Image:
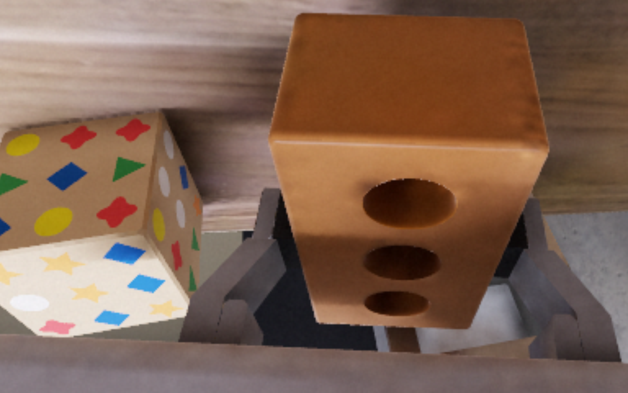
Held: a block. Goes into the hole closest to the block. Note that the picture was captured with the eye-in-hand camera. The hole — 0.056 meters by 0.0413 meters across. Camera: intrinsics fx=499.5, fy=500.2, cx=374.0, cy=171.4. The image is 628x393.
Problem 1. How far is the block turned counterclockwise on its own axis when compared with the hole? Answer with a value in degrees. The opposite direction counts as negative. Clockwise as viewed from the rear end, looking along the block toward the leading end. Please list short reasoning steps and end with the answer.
Across its leading end, its midline runs from (322, 272) to (466, 278)
Matched to the hole, that would run from (322, 287) to (463, 263)
So it's rolled about 13° clockwise
Answer: -13

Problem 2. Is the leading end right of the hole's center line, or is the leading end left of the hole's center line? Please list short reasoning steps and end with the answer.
Leading end at (393, 275), hole at (478, 292)
Gap along the axis ≈ 13.9 mm
Pushed straight in, it lands at (392, 294)
Its miss has a component of 84.3 px left
Scale that way ≈ 2.62 px/mm
Offset = 84.3 / 2.62 = 32.2 mm
Answer: Left

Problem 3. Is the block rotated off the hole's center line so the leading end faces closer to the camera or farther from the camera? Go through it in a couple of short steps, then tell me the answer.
If it were straight, the block would be seen about 30° from end-on
It's seen about 25° from end-on
Its rear end leans 30 - 25 = 5° closer to the camera, so its leading end points farther from the camera
Answer: Farther

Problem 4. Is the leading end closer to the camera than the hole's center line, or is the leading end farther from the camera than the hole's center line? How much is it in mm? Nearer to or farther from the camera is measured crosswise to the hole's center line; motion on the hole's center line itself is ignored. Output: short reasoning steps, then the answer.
Leading end at (393, 275), hole at (478, 292)
Gap along the axis ≈ 13.9 mm
Pushed straight in, it lands at (392, 294)
Its miss has a component of 23.7 px closer to the camera
Scale that way ≈ 2.3 px/mm
Offset = 23.7 / 2.3 = 10.3 mm
Answer: Closer, 10.3 mm

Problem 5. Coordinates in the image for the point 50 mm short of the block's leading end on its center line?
(399, 201)

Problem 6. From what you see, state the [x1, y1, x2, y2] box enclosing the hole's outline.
[397, 238, 569, 356]

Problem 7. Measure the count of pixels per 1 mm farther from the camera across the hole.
2.3

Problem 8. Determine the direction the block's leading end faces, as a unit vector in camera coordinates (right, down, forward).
[0.00, 0.59, 0.81]

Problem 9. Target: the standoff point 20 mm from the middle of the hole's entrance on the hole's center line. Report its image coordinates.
(488, 264)

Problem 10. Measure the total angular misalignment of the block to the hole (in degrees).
6 deg
